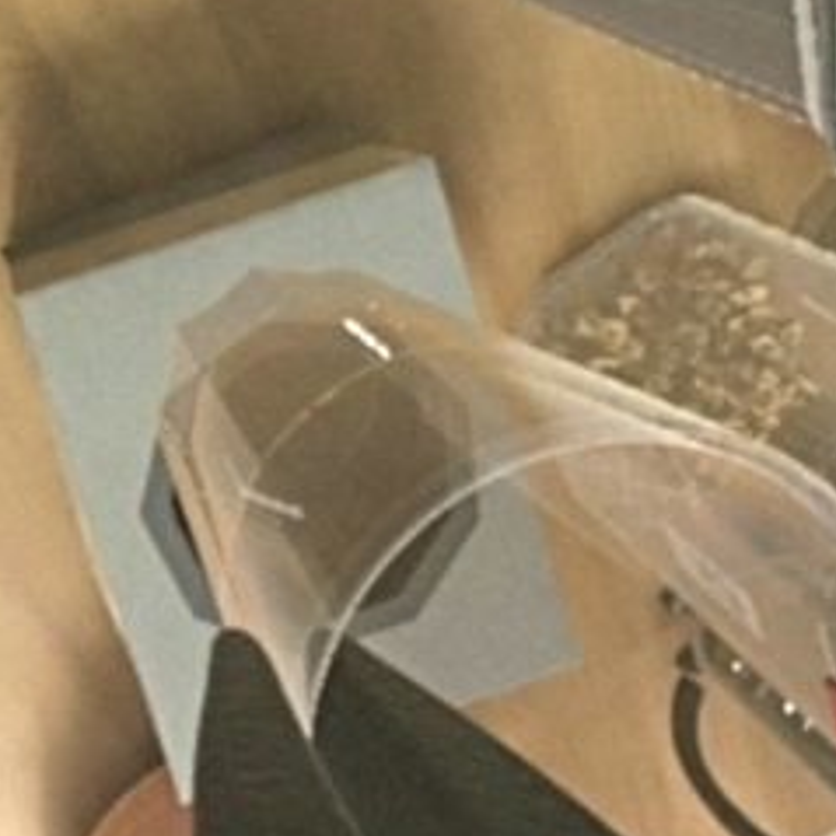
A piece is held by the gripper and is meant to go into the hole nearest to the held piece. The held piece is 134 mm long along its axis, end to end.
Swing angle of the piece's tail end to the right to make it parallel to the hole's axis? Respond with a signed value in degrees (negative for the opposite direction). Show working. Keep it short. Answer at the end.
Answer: Leading end at (289, 394)
50 mm back along its center line: (365, 475)
If it were straight, that would be at (365, 472)
The difference has a component of 0.3 px to the right
At about 4.79 px/mm, that's 0.3 / 4.79 = 0.1 mm
Its tail end leans asin(0.1 / 50) = 0° that way
Answer: 0
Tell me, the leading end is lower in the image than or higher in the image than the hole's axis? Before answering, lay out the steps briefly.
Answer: Leading end at (289, 394), hole at (312, 487)
Gap along the axis ≈ 7.9 mm
Pushed straight in, it lands at (280, 384)
Its miss has a component of 103.4 px toward the top of the picture
Scale that way ≈ 3.76 px/mm
Offset = 103.4 / 3.76 = 27.5 mm
Answer: Higher
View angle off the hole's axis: 29°
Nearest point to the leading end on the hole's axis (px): (323, 499)
